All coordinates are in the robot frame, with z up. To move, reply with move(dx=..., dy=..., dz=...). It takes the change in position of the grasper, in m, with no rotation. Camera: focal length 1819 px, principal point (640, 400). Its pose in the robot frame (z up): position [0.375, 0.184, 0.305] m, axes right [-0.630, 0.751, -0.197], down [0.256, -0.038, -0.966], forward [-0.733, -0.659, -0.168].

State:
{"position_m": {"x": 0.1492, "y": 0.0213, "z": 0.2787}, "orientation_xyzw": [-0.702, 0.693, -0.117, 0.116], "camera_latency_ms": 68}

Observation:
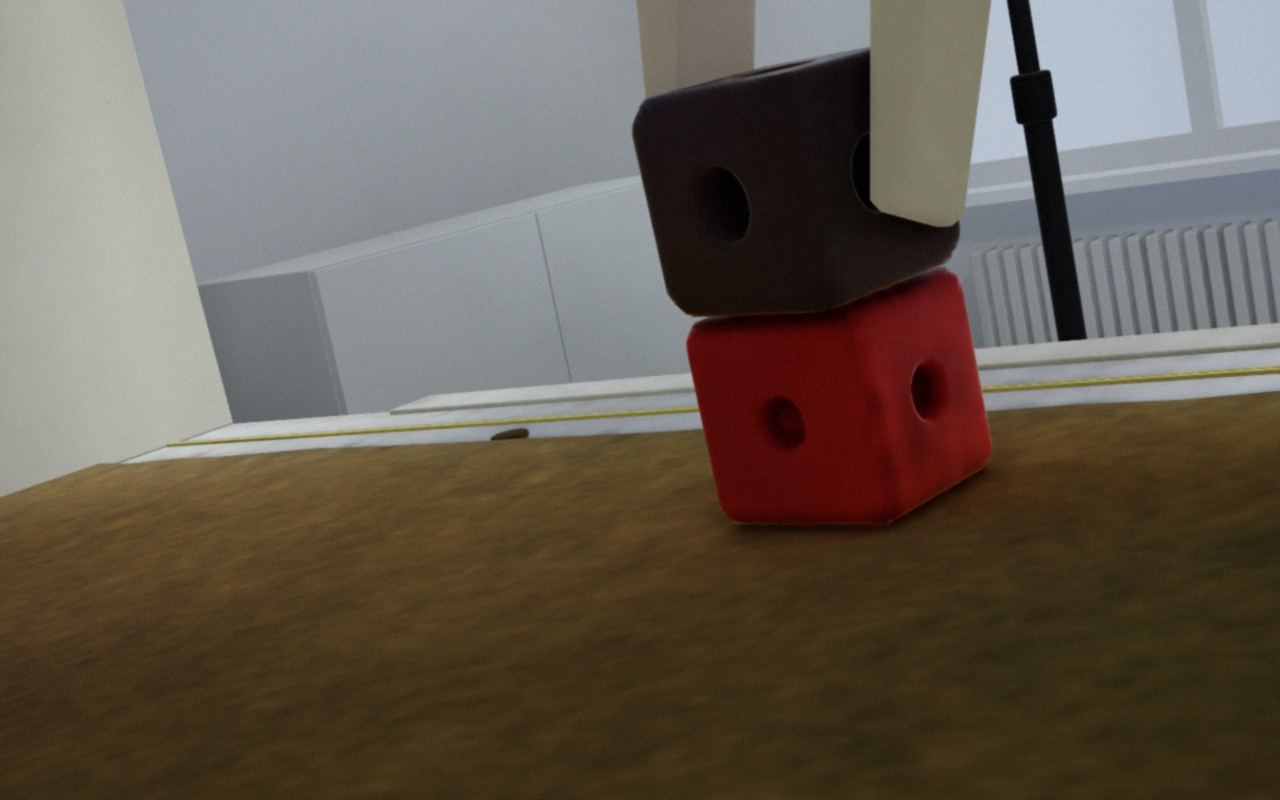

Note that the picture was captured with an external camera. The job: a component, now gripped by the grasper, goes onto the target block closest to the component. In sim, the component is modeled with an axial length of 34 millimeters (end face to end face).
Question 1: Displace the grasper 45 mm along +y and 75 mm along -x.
move(dx=-0.0750, dy=0.0450, dz=0.0000)
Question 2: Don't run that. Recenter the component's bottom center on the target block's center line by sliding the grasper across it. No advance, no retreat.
move(dx=-0.0036, dy=-0.0022, dz=0.0000)
